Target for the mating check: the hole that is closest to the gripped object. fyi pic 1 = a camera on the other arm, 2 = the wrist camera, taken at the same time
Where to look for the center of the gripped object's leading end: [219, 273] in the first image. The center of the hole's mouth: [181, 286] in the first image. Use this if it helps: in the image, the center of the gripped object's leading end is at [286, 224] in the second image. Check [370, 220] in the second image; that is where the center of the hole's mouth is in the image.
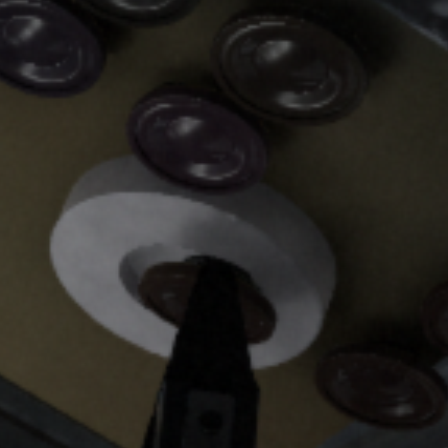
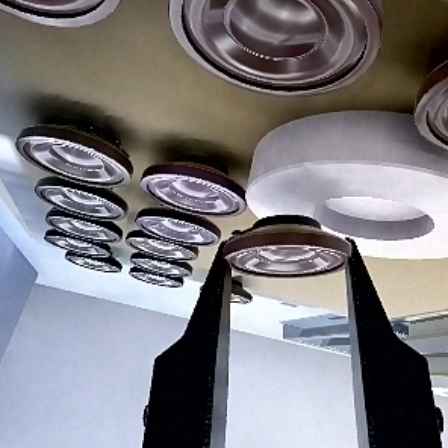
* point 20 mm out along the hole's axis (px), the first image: [155, 350]
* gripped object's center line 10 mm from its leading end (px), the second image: [287, 262]
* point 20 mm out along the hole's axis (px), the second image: [362, 292]
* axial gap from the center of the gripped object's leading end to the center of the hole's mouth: 7.3 mm
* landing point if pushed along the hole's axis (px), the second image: [291, 199]
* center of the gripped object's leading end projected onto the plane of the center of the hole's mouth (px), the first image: [228, 249]
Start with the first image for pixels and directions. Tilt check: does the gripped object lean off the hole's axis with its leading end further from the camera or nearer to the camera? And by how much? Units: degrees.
nearer, 10°
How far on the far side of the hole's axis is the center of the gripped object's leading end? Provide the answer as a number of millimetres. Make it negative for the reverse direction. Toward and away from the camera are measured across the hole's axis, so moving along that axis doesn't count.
-22.0
